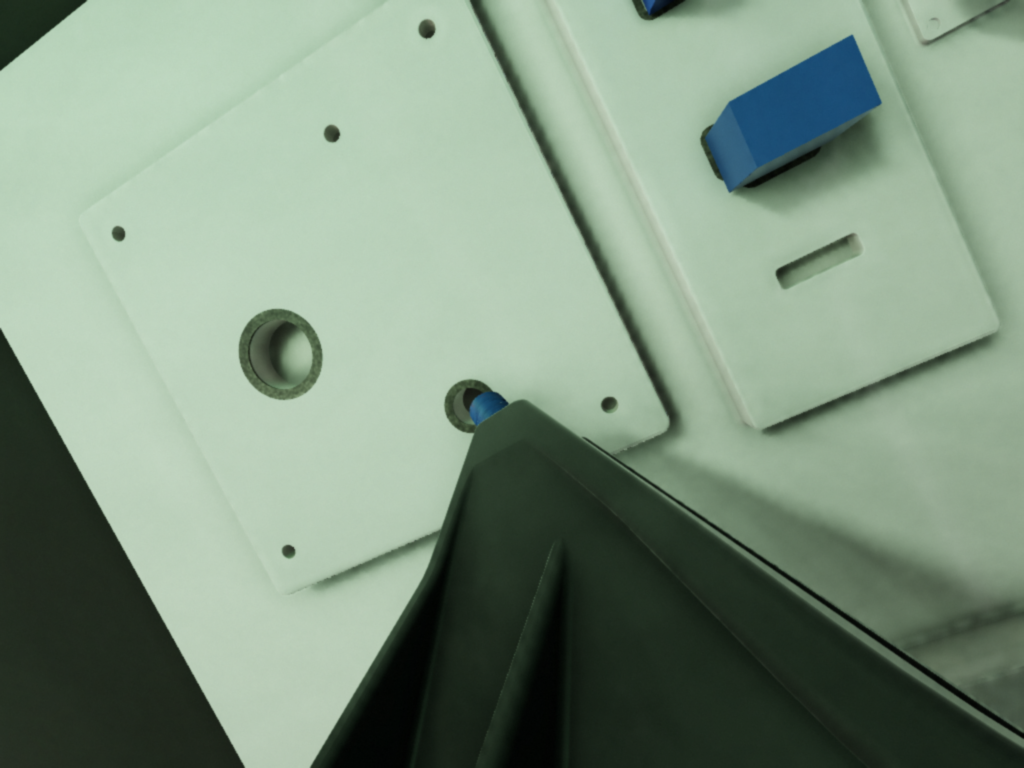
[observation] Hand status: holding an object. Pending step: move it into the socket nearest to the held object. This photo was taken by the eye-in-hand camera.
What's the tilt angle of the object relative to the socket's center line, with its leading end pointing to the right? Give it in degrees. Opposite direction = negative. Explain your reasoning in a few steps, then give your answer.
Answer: Leading end at (487, 408)
10 mm back along its center line: (502, 426)
If it were straight, that would be at (477, 417)
The difference has a component of 23.7 px to the right
At about 5.0 px/mm, that's 23.7 / 5.0 = 4.7 mm
Its tail end leans asin(4.7 / 10) = 28° that way, so its leading end points to the left
Answer: -28
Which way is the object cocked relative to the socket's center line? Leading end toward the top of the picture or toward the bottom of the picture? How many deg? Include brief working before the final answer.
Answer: Leading end at (487, 408)
10 mm back along its center line: (502, 426)
If it were straight, that would be at (477, 417)
The difference has a component of 9.4 px toward the bottom of the picture
At about 4.99 px/mm, that's 9.4 / 4.99 = 1.9 mm
Its tail end leans asin(1.9 / 10) = 11° that way, so its leading end points toward the top of the picture
Answer: Up, 11°
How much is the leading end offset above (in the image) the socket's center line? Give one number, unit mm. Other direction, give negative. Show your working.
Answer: Leading end at (487, 408), socket at (470, 406)
Gap along the axis ≈ 7.7 mm
Pushed straight in, it lands at (493, 402)
Its miss has a component of 4.9 px toward the top of the picture
Scale that way ≈ 4.23 px/mm
Offset = 4.9 / 4.23 = 1.2 mm
Answer: +1.2
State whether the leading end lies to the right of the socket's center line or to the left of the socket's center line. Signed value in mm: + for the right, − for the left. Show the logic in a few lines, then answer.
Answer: Leading end at (487, 408), socket at (470, 406)
Gap along the axis ≈ 7.7 mm
Pushed straight in, it lands at (493, 402)
Its miss has a component of 22.9 px to the right
Scale that way ≈ 4.21 px/mm
Offset = 22.9 / 4.21 = 5.4 mm
Answer: +5.4
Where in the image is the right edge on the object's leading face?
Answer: (505, 405)
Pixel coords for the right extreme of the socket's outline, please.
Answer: (489, 407)
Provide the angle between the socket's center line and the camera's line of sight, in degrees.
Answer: 17°
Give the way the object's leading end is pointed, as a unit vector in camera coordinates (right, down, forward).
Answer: [-0.34, -0.31, 0.89]
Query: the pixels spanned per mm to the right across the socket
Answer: 4.2
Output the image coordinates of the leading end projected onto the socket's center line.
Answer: (462, 412)
